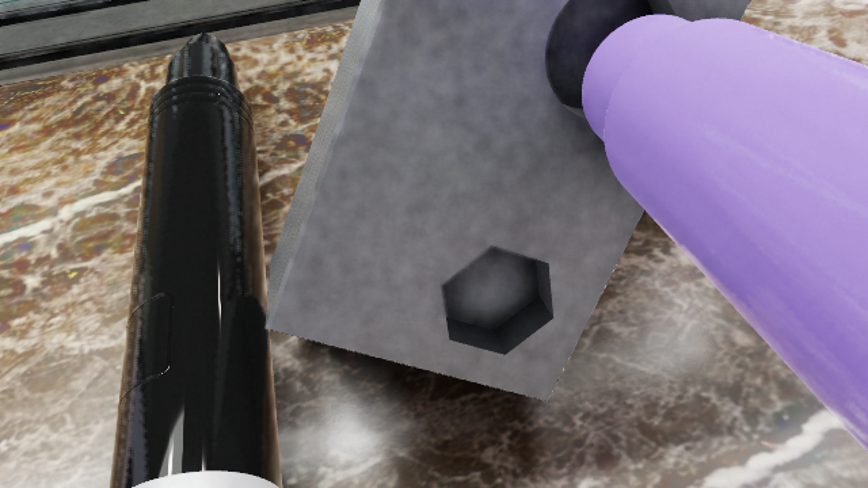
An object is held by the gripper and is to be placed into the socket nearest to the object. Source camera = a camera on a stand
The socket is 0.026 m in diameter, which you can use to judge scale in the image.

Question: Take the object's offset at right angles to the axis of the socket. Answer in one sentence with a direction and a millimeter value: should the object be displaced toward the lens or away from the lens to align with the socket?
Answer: It should be displaced 6.9 mm toward the lens.
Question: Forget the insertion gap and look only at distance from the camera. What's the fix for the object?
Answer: Move it toward the camera.
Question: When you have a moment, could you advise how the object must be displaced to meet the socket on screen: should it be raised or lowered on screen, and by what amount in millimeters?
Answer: Raised, 2.7 mm
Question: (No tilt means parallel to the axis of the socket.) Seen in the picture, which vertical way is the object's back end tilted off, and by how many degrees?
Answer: Down, 4°
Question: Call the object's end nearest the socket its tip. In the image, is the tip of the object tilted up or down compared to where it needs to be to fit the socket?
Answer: up
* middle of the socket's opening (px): (613,52)
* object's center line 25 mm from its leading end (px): (710,126)
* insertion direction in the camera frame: [-0.16, -0.39, 0.91]
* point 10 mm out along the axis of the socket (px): (634,61)
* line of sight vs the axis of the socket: 24°
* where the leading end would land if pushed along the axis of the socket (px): (637,79)
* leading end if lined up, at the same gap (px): (621,55)
